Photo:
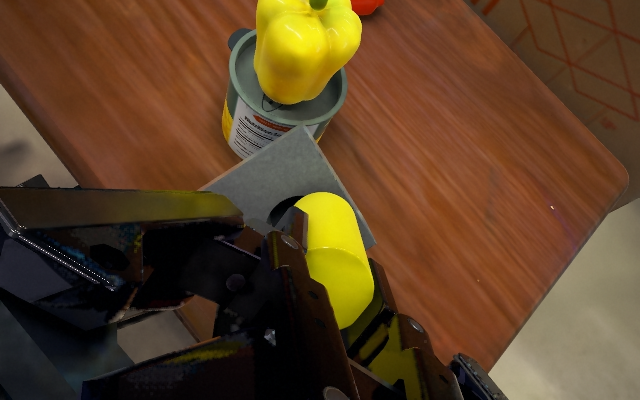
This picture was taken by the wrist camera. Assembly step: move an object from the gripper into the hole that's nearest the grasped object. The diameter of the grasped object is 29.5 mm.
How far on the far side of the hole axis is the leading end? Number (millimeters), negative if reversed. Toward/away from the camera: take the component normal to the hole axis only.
-3.4
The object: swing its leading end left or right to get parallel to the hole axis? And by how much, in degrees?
1° left
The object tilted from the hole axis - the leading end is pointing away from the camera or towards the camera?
Towards
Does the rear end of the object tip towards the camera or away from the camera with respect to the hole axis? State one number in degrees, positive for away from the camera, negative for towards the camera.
5
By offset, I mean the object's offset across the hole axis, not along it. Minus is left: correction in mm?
-8.7 mm
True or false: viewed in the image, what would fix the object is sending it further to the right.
False
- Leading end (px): (321, 224)
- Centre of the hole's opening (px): (301, 231)
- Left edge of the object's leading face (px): (287, 225)
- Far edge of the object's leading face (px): (322, 256)
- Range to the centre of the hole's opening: 19.8 cm
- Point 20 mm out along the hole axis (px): (301, 245)
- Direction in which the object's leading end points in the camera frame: [-0.02, -0.30, 0.95]
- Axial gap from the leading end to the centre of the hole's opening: 2.9 mm
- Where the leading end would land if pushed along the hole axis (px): (321, 222)
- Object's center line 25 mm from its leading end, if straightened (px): (323, 242)
